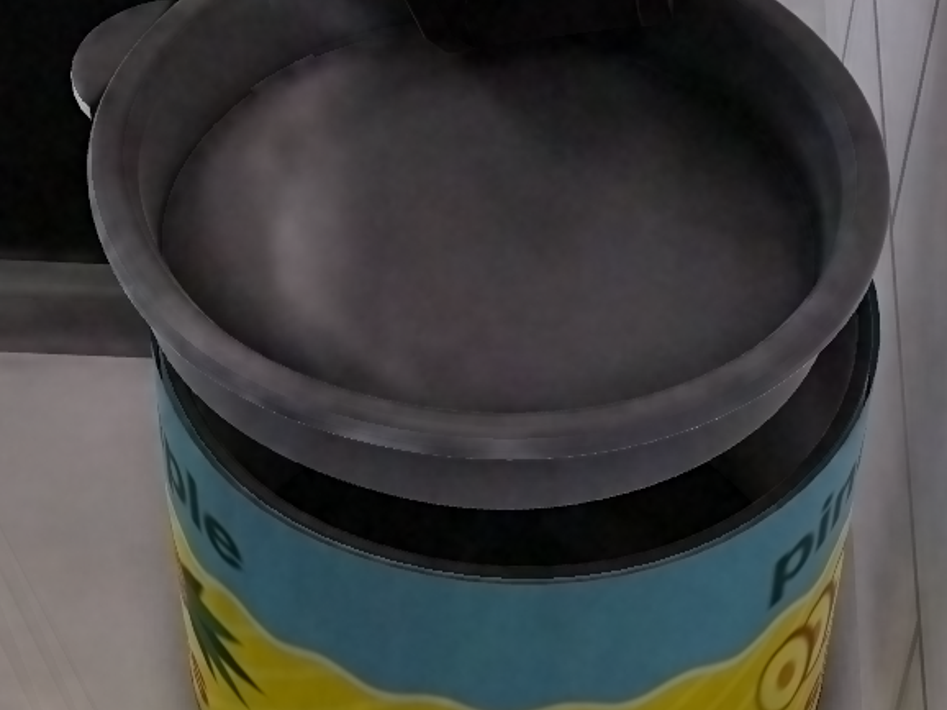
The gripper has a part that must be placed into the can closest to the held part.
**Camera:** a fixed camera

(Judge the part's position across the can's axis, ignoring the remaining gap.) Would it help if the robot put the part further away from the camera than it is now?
Yes

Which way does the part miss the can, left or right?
left

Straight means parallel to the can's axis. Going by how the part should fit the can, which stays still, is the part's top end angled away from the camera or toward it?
The top end is angled 2 degrees away from the camera.

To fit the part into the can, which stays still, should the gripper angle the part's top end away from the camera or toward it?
Angle the top end 2 degrees toward the camera.
